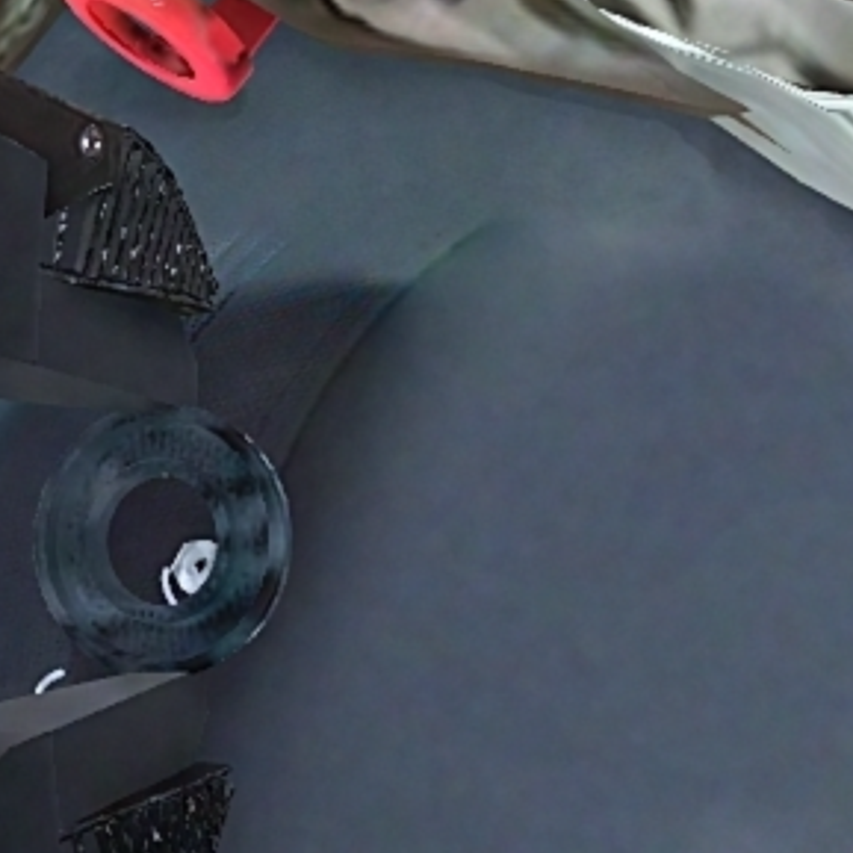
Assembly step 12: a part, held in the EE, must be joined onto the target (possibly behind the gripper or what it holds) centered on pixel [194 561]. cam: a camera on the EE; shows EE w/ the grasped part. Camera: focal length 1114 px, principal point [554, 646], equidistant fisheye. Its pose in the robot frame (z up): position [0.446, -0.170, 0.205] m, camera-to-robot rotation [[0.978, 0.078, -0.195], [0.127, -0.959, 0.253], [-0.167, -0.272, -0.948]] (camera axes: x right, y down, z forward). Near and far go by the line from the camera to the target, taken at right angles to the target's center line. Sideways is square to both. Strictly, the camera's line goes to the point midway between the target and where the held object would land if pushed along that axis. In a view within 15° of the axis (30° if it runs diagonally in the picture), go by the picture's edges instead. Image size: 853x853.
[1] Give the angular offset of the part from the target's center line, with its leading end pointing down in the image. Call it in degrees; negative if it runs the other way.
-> -12
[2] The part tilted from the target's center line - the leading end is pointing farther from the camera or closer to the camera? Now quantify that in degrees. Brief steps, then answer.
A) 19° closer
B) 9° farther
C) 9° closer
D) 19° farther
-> Leading end at [165, 540]
10 mm back along its center line: [144, 540]
If it were straight, that would be at [137, 519]
The difference has a component of 14.8 px closer to the camera
At about 4.61 px/mm, that's 14.8 / 4.61 = 3.2 mm
Its rear end leans asin(3.2 / 10) = 19° that way, so its leading end points farther from the camera
Answer: D
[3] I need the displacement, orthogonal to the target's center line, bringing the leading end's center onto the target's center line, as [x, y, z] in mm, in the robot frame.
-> [0.3, -0.1, 0.0]
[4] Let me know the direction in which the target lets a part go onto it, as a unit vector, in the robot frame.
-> [0.00, 0.00, -1.00]
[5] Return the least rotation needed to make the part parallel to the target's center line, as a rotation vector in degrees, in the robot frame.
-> [-20, -11, 0]
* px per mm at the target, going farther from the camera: 4.4
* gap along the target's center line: 10.7 mm
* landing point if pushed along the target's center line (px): [192, 561]
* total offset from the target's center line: 0.3 mm
